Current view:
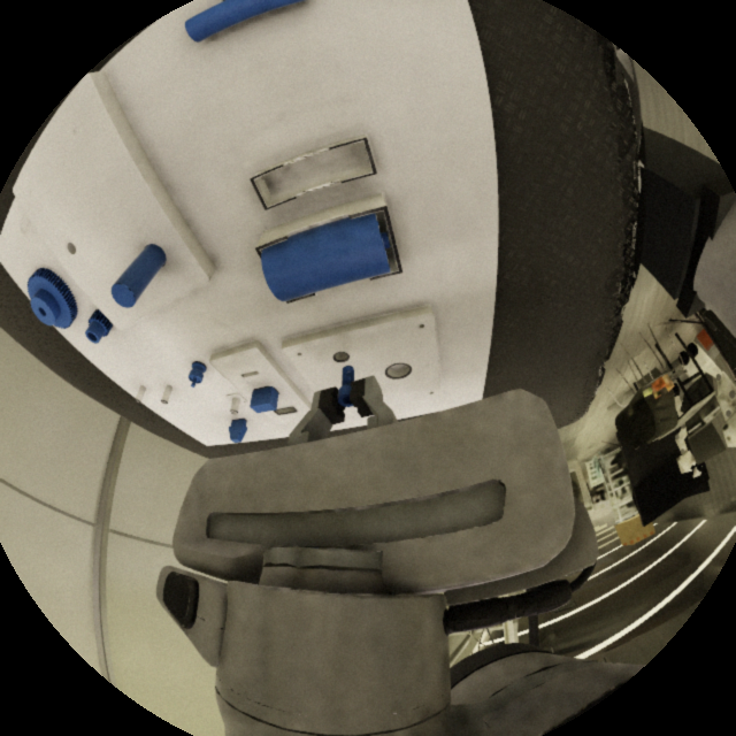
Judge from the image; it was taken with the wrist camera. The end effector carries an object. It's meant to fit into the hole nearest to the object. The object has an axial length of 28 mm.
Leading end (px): x=348, y=369
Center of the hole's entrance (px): x=341, y=357
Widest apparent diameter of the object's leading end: 12 px
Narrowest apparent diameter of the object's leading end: 9 px
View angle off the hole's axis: 50°
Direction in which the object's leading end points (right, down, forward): [-0.05, -0.68, 0.73]
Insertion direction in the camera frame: [-0.06, -0.79, 0.61]
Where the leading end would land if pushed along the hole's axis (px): x=347, y=351
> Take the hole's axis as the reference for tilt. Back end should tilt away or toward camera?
away
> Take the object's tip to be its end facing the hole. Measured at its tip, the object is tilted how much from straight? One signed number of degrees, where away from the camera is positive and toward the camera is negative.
+10°
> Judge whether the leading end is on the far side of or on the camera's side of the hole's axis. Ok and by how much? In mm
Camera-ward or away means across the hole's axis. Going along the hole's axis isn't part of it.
6.4 mm to the camera's side
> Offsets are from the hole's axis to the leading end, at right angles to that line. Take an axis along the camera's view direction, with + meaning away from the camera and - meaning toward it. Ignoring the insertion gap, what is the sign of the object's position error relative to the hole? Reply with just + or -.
-
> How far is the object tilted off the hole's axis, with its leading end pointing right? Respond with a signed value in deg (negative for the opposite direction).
1
